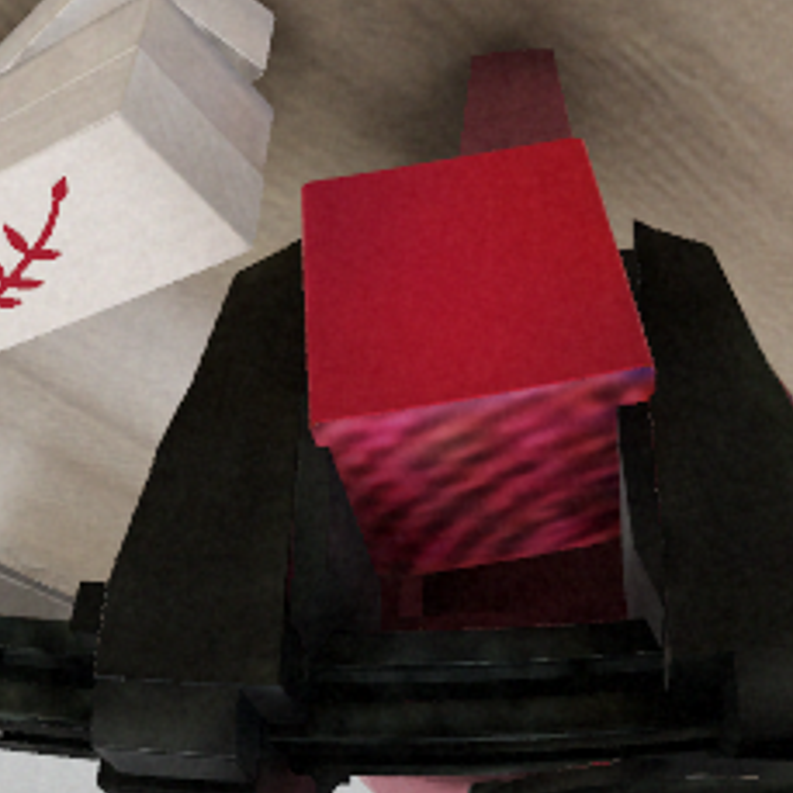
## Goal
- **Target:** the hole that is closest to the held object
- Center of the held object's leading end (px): (490, 443)
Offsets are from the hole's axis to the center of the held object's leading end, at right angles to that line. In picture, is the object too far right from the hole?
No
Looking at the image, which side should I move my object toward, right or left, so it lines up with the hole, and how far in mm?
Right, 4 mm
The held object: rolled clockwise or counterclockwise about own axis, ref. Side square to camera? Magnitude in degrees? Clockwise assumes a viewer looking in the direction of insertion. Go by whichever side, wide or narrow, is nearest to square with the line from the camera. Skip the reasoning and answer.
0 degrees
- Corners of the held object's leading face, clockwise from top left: (349, 359), (594, 318), (653, 533), (368, 582)
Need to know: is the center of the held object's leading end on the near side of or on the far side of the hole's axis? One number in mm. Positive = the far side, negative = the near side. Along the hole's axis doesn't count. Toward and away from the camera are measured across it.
0
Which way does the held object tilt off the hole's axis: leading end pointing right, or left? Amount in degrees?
0 degrees
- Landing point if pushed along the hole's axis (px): (500, 502)
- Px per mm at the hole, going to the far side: 7.3
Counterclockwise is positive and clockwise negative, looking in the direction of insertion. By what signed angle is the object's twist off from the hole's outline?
+8°
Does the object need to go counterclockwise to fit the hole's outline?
No
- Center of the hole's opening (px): (530, 493)
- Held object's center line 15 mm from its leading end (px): (476, 358)
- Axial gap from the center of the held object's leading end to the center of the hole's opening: 13 mm
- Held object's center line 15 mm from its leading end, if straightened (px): (477, 360)
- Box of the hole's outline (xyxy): [399, 379, 670, 616]
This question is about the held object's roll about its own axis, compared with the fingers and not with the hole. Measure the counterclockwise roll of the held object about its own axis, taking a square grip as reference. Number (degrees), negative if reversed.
+8
